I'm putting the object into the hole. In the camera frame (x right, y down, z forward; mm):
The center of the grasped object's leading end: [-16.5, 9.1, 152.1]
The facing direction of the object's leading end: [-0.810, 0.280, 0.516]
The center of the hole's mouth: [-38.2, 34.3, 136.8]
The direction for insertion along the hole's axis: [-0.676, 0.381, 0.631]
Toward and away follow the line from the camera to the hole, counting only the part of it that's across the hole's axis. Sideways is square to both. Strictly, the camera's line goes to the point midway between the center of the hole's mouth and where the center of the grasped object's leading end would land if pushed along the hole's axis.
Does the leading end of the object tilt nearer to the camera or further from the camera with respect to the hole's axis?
Nearer
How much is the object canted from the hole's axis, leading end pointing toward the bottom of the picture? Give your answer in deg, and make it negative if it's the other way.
-8.4
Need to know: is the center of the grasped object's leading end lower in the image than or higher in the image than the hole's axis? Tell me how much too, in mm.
Higher, 13.2 mm
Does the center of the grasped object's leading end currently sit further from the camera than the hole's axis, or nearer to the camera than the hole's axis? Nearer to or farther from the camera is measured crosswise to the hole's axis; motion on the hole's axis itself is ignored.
Further
